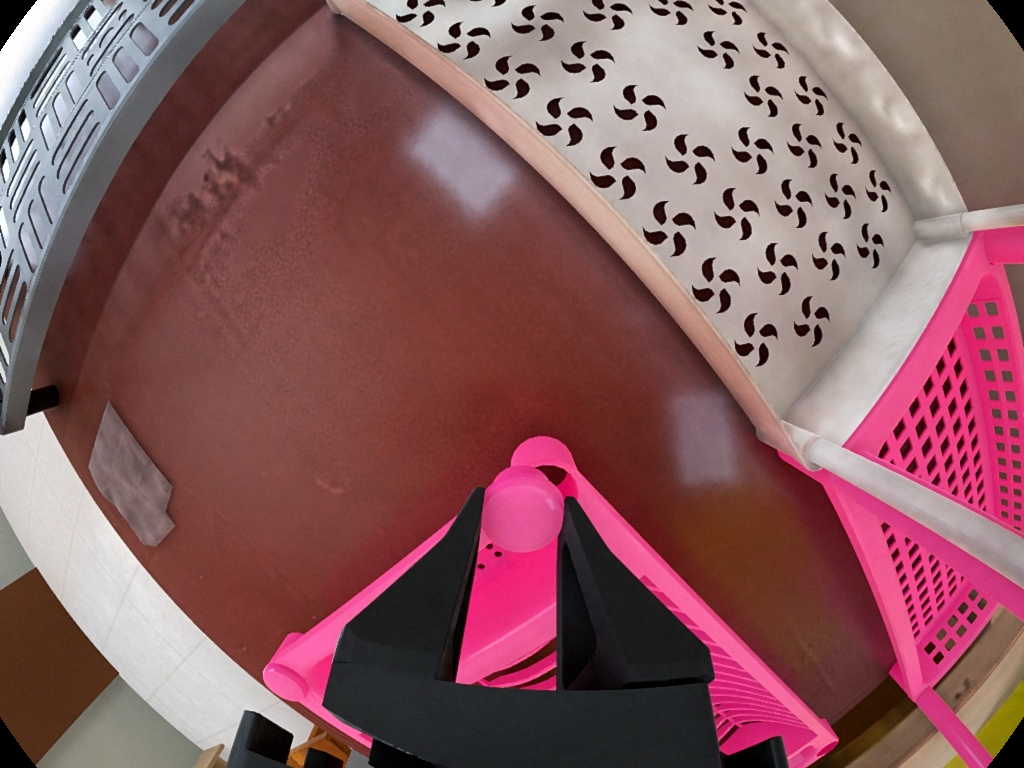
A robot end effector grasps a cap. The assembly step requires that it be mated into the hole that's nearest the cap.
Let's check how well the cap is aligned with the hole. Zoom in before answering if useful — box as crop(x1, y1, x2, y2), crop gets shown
crop(440, 390, 620, 570)
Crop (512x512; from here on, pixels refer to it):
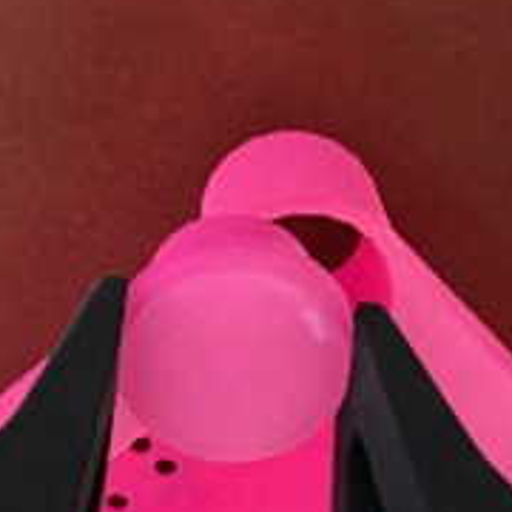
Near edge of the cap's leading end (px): [223, 213]
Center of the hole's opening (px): [304, 296]

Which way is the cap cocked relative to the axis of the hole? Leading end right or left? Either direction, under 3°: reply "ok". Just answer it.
ok
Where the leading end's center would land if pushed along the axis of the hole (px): [231, 283]
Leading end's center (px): [231, 288]

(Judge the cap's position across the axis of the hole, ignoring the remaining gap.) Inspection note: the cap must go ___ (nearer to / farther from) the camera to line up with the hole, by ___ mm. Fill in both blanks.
Farther from, 3 mm

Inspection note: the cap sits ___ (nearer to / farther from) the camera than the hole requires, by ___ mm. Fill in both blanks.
Nearer to, 3 mm

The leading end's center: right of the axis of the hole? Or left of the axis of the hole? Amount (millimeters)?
Left, 10 mm

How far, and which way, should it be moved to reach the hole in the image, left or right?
10 mm right
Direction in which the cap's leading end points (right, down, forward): [0.00, -0.25, 0.97]
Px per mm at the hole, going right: 7.5

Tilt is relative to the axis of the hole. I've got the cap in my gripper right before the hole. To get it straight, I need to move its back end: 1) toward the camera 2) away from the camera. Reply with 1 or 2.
1
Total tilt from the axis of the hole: 5°
